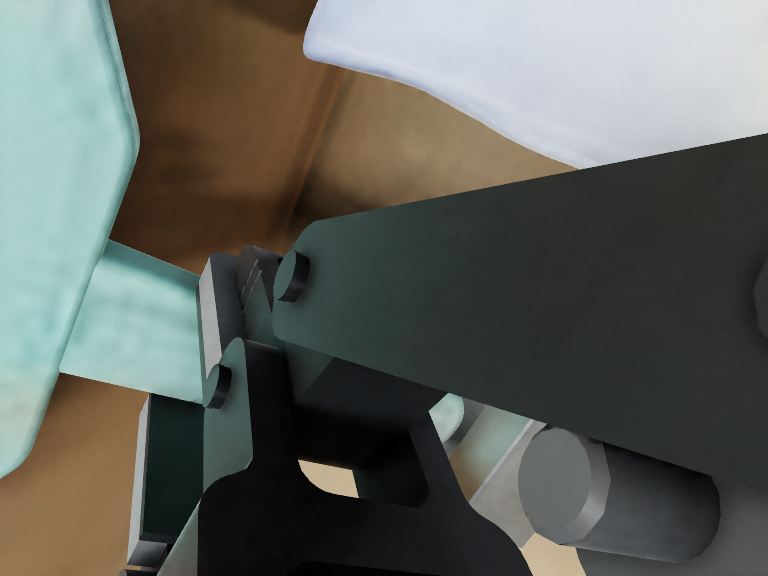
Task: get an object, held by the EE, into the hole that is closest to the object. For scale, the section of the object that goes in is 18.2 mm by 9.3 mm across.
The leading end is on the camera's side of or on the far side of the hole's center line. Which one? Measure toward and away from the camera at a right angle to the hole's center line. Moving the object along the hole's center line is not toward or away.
Camera's side

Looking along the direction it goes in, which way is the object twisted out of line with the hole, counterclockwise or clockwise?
It's twisted 3.7° counterclockwise out of line.

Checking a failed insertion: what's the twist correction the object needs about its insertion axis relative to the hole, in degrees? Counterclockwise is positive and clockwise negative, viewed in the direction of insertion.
-3.7°

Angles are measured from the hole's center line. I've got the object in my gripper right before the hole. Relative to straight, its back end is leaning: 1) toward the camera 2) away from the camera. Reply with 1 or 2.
1

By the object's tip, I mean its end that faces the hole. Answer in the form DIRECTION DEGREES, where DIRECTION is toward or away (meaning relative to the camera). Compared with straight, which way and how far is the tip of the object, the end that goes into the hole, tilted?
away 2.1

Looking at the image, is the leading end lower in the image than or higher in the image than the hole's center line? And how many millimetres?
0.3 mm lower

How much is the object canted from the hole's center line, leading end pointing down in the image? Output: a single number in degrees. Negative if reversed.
1.5

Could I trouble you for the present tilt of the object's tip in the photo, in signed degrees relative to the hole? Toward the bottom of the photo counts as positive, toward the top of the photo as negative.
+1.5°

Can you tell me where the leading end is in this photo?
[452, 418]

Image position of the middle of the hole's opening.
[457, 418]

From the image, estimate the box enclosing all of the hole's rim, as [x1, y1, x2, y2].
[429, 370, 488, 467]

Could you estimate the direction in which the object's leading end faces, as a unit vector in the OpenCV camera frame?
[0.84, 0.33, 0.43]

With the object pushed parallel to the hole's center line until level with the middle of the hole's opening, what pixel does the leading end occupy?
[462, 421]

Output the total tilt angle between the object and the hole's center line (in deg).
2.6
